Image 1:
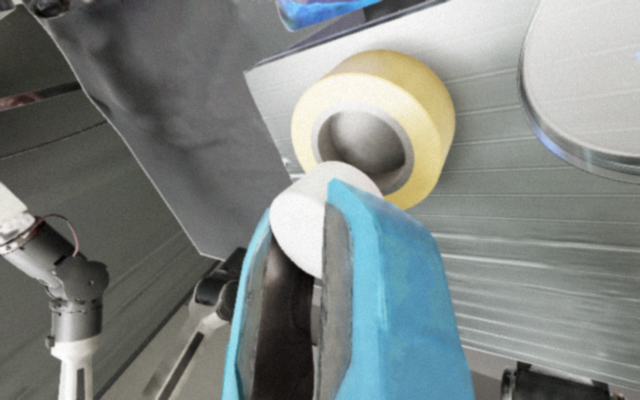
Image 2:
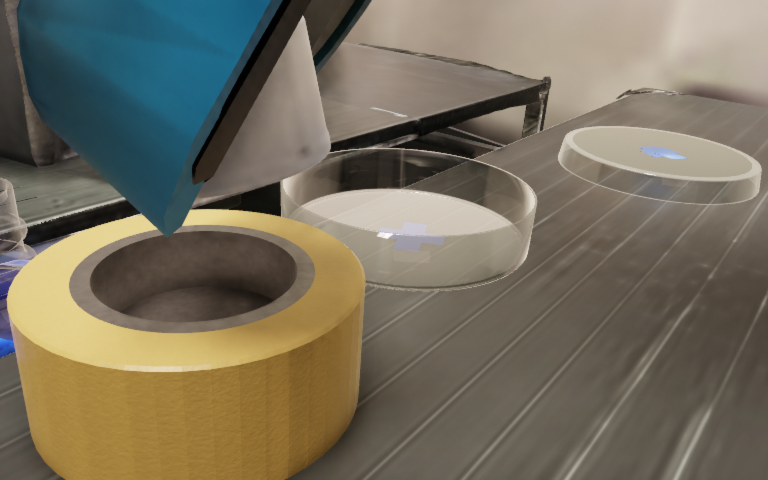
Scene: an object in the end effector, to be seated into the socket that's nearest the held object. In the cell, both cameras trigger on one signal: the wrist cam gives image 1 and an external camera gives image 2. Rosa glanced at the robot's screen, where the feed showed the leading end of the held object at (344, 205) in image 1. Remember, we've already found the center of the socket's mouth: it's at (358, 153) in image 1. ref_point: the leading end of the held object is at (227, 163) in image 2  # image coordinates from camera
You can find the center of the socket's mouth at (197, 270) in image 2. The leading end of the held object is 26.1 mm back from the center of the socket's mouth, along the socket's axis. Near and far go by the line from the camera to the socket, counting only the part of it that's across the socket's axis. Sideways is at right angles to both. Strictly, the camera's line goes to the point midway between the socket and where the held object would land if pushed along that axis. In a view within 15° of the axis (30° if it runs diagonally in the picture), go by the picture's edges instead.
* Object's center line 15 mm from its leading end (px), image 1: (323, 224)
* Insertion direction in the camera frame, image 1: [0.45, -0.62, 0.65]
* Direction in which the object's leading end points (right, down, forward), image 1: [0.58, -0.48, 0.66]
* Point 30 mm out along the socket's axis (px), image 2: (190, 134)
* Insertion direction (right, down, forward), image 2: [-0.07, 0.91, 0.41]
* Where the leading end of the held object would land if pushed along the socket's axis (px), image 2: (231, 283)
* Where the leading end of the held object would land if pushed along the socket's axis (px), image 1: (366, 170)
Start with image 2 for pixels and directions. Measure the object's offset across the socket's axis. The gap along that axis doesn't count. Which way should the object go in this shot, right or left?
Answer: It should go left.
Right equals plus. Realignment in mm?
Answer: -6.8 mm
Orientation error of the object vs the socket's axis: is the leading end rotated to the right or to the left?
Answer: Right
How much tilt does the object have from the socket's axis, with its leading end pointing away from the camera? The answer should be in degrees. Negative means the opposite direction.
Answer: -3.2
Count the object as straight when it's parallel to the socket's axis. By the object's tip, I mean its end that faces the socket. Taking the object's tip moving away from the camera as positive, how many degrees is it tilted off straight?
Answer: -3.2°
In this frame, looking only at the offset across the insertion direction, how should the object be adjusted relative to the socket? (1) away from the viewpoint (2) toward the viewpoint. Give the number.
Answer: 1
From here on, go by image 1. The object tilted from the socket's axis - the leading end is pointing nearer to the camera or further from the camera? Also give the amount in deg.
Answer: 2.4 degrees further
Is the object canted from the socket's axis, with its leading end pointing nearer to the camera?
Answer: No
